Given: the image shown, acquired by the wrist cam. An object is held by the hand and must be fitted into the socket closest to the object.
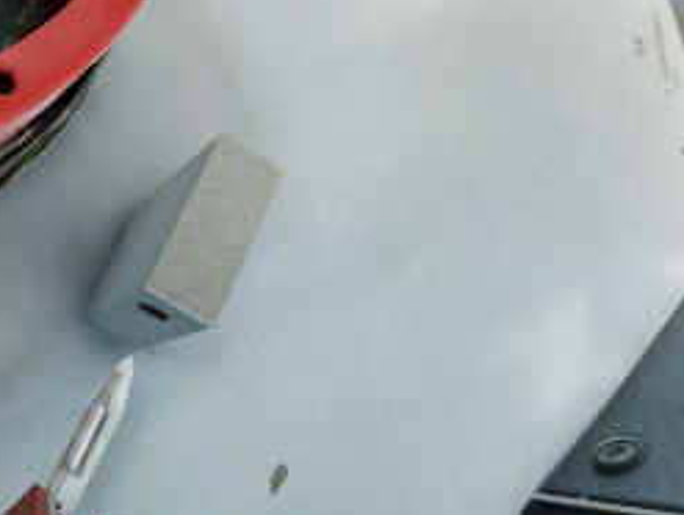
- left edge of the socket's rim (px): (137, 304)
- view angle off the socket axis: 74°
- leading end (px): (131, 357)
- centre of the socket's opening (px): (153, 311)
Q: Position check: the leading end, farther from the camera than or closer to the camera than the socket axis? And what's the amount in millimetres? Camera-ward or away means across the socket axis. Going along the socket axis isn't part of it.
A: Unclear from this view: probably between 5 mm closer and 7 mm farther. I'd look again from closer, or from another side.
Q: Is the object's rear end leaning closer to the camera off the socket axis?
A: yes
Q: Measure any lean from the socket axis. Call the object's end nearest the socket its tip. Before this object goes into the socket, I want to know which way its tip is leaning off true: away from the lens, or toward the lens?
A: Away from the lens
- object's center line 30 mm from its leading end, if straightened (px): (78, 462)
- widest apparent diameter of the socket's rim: 35 px
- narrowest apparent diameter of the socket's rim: 9 px
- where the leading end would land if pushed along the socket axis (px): (153, 312)
